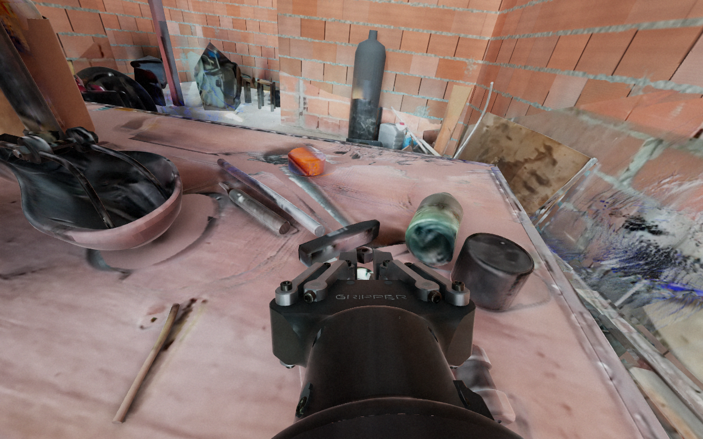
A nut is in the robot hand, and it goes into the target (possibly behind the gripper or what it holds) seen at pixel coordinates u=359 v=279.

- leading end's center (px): (363, 259)
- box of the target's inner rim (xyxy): [346, 269, 373, 289]
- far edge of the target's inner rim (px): (361, 270)
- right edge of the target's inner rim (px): (373, 281)
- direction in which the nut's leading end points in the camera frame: [0.01, 0.93, 0.36]
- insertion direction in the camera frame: [-0.11, 0.83, 0.55]
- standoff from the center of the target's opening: 28.9 mm
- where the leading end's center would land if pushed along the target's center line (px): (359, 282)
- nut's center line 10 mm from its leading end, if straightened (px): (365, 251)

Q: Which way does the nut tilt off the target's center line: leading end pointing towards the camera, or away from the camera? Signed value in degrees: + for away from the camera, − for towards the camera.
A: -11

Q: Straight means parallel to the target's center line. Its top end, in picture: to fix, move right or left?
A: right

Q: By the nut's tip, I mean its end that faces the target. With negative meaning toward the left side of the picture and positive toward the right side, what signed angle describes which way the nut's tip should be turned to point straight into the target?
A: -9°

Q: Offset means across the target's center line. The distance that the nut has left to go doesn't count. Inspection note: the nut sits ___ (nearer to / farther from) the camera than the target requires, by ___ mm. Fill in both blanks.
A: Nearer to, 4.6 mm

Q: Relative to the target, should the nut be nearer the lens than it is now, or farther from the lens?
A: Farther
